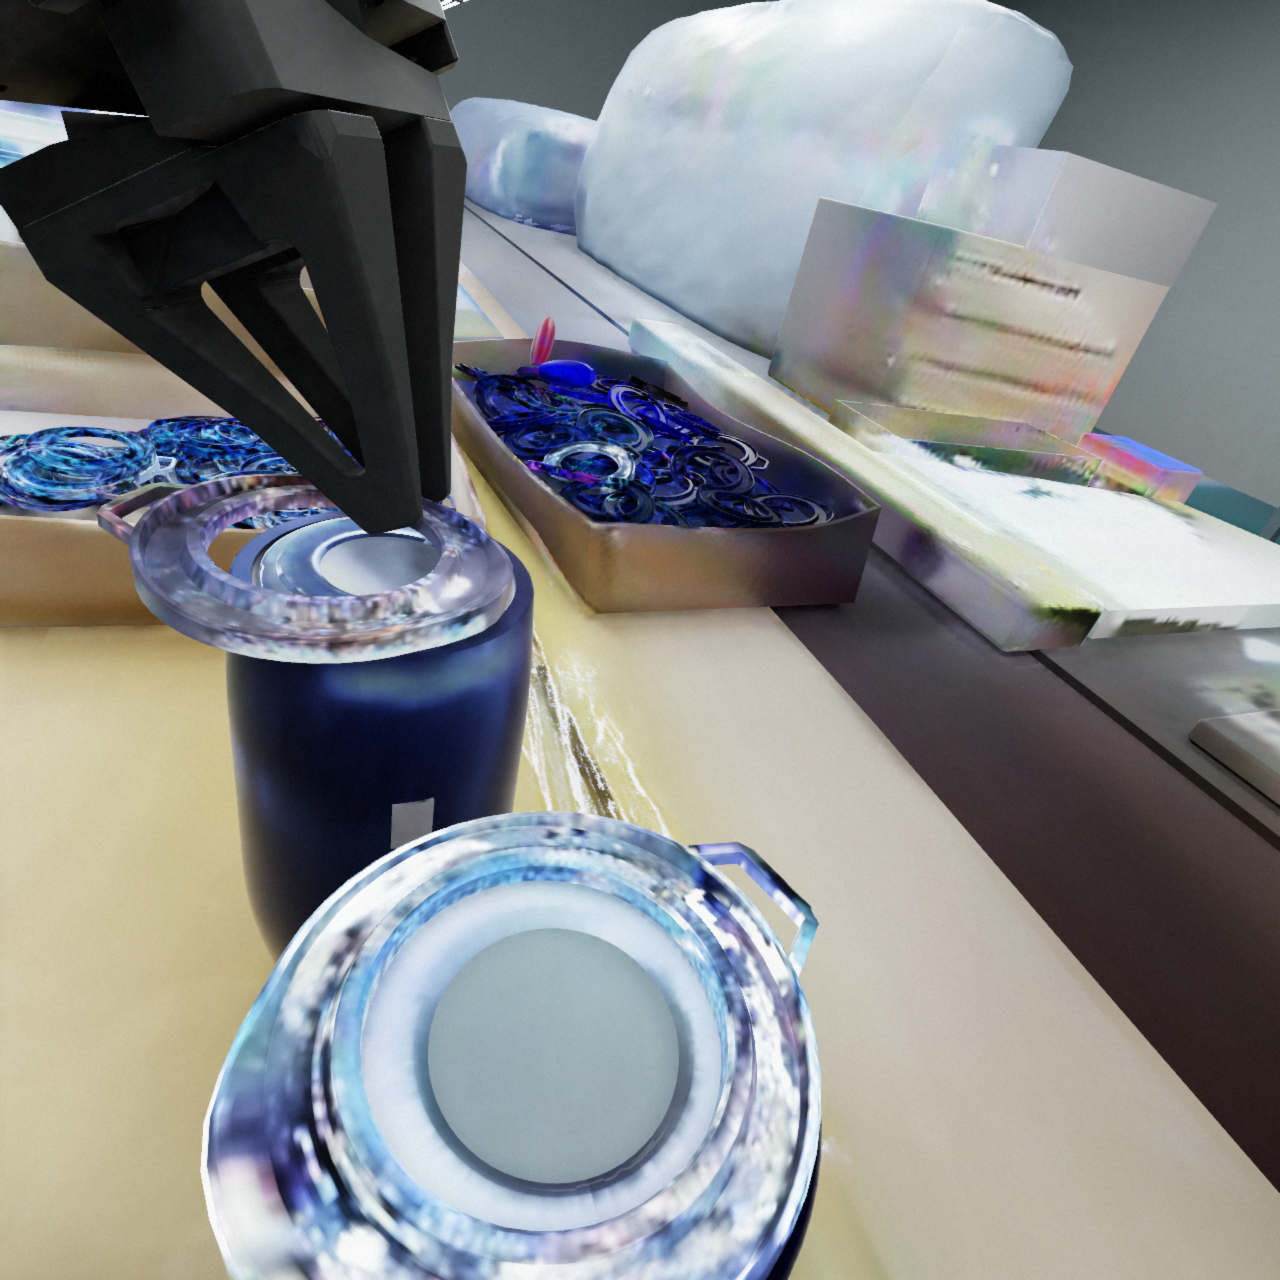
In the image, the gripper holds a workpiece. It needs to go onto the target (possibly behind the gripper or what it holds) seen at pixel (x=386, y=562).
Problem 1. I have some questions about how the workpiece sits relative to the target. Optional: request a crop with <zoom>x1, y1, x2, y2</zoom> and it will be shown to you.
<zoom>0, 290, 700, 990</zoom>
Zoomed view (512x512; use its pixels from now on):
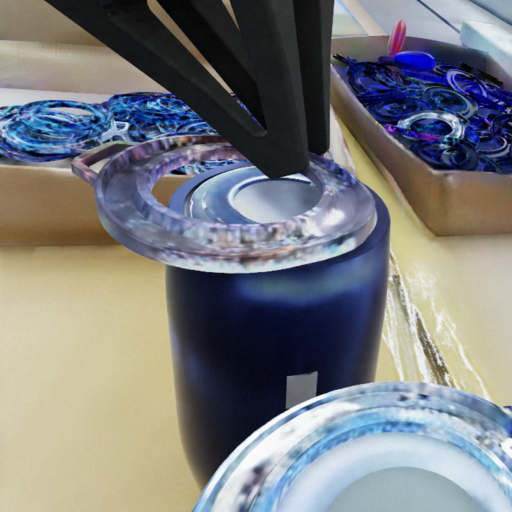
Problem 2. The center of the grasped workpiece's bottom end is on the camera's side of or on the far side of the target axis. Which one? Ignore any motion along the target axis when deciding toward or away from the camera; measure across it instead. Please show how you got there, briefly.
Lower end at (233, 200), target at (282, 199)
Gap along the axis ≈ 9.8 mm
Pushed straight on, it lands at (234, 228)
Its miss has a component of 30.6 px towards the camera
Scale that way ≈ 1.59 px/mm
Offset = 30.6 / 1.59 = 19.2 mm
So: camera's side
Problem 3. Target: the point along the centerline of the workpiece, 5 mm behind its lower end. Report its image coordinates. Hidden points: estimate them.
(233, 185)
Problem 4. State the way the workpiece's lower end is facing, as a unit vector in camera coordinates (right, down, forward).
[-0.21, 0.82, 0.53]
